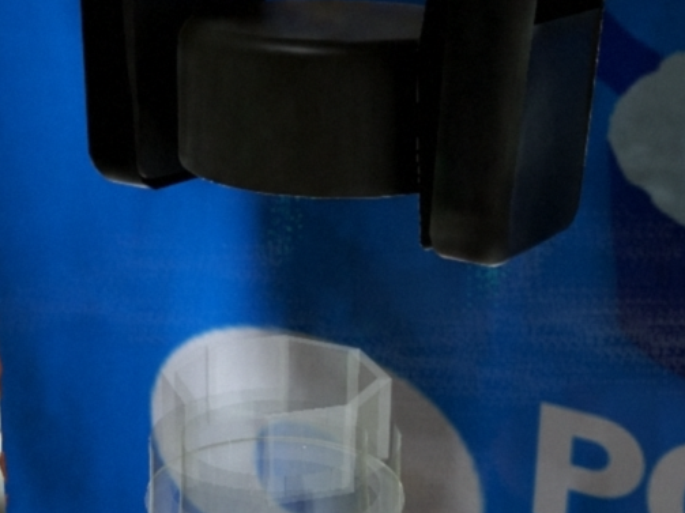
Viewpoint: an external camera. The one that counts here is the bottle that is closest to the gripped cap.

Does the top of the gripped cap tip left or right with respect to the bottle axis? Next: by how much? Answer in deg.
Left, 1°
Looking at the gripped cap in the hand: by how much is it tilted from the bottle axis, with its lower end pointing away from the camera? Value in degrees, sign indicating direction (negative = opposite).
0
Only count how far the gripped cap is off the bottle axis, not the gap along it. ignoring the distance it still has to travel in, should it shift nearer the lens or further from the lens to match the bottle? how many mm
further from the lens, 7.2 mm
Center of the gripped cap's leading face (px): (336, 158)
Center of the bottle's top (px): (276, 373)
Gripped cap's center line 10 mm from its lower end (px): (336, 54)
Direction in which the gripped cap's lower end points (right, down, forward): [-0.03, 0.92, 0.38]
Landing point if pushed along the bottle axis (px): (329, 400)
